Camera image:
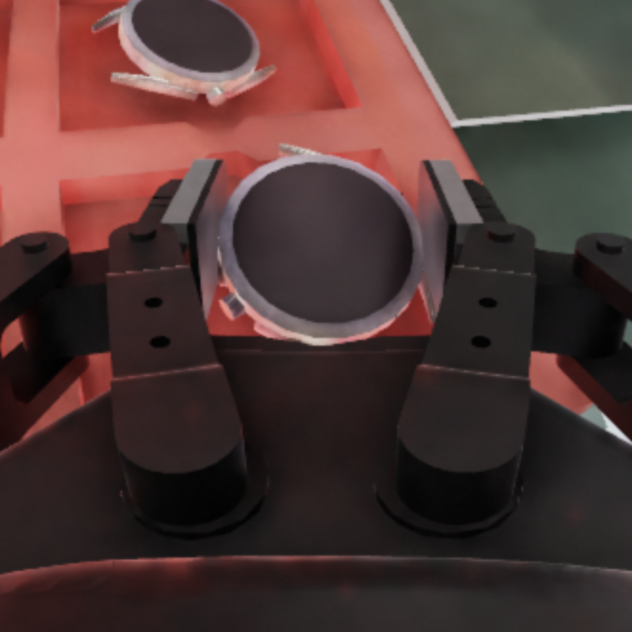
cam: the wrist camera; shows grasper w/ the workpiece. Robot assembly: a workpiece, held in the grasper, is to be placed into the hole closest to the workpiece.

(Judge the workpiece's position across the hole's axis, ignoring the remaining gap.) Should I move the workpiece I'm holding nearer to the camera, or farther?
I should move it nearer.

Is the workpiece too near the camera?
No

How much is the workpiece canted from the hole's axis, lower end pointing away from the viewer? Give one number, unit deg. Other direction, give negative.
6

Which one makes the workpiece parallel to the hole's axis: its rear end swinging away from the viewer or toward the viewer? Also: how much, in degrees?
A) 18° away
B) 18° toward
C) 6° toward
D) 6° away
D

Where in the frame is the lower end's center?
(316, 259)

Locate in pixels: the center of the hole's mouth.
(258, 279)

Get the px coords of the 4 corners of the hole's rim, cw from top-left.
(57, 167), (377, 136), (492, 387), (90, 475)

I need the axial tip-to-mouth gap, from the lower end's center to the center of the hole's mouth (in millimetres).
9.5 mm

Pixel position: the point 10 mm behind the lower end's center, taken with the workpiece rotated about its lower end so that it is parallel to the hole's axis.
(324, 234)

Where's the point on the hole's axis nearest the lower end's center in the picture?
(262, 257)

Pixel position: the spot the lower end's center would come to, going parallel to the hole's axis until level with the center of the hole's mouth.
(310, 280)

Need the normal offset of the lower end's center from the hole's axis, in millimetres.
12.5 mm
